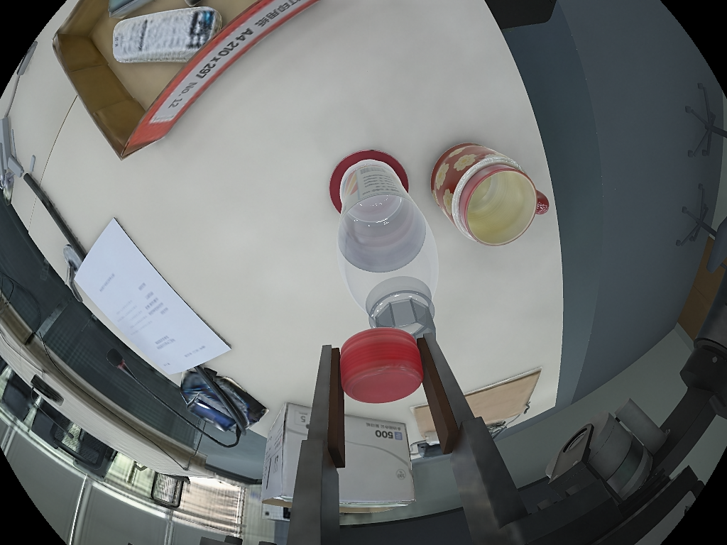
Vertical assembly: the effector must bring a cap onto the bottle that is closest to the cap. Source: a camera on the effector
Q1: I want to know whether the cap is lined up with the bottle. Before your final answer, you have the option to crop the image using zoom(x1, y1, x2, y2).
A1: zoom(280, 250, 480, 450)
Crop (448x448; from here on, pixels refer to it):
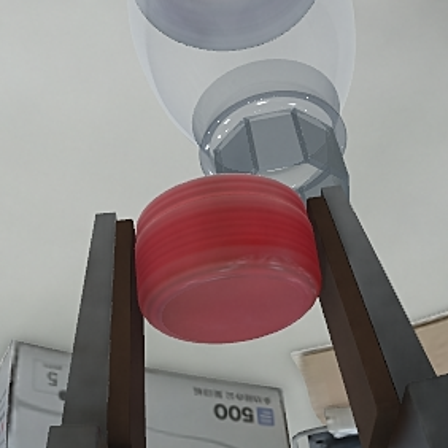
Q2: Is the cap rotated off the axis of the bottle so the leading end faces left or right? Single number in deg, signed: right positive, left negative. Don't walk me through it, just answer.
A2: 0
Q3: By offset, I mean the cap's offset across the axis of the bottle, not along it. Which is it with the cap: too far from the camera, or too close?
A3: Too close to the camera, 3.8 mm.
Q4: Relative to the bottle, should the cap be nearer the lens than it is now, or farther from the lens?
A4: Farther
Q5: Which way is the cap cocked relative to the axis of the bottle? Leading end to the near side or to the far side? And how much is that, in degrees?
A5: 4° to the near side
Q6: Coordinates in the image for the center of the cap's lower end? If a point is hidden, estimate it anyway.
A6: (221, 226)
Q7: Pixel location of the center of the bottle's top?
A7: (287, 206)
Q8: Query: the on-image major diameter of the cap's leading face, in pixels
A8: 170
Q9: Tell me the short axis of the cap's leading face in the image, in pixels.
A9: 97
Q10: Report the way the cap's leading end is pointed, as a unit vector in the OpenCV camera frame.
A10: [-0.07, -0.62, 0.78]
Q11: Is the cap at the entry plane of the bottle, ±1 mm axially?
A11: No
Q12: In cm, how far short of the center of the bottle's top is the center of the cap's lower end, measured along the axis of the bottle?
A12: 0.51 cm
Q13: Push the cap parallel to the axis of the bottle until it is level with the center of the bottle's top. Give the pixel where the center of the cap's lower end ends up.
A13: (219, 206)
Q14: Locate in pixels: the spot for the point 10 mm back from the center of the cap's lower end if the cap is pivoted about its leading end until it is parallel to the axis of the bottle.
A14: (227, 269)
